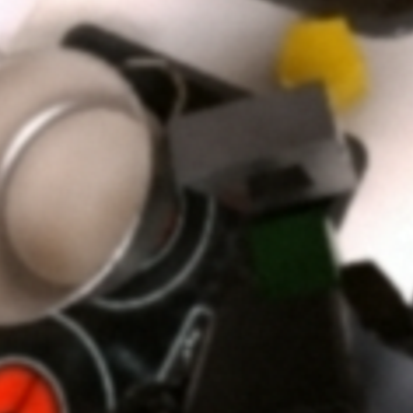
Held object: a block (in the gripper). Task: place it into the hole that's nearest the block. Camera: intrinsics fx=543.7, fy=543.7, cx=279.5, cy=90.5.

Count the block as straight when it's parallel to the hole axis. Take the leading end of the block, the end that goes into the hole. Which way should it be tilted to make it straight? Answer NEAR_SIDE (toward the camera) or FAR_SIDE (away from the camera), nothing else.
NEAR_SIDE

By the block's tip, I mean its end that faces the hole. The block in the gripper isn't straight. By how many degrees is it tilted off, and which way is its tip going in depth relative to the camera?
5°, tip away from the camera

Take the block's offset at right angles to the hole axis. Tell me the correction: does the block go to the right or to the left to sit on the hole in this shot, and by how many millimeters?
To the left, 5.0 millimeters

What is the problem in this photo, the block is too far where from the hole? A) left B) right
B
